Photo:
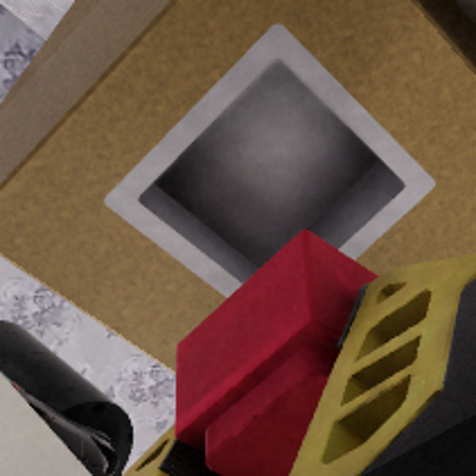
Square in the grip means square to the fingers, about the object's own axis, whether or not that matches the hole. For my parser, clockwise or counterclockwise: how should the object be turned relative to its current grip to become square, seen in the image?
clockwise
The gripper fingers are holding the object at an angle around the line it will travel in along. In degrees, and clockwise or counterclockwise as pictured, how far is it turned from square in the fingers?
6 degrees, counterclockwise
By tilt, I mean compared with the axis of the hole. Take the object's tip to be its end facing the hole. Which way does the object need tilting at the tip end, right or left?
Left
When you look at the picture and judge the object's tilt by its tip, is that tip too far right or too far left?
The tip is too far right.
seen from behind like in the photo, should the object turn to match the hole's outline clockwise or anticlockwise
clockwise
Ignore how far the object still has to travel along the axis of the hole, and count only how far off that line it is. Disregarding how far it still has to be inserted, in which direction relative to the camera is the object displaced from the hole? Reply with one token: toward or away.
away
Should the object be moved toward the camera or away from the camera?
toward the camera
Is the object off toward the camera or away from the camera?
away from the camera
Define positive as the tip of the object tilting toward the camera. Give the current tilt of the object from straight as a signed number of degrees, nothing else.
9
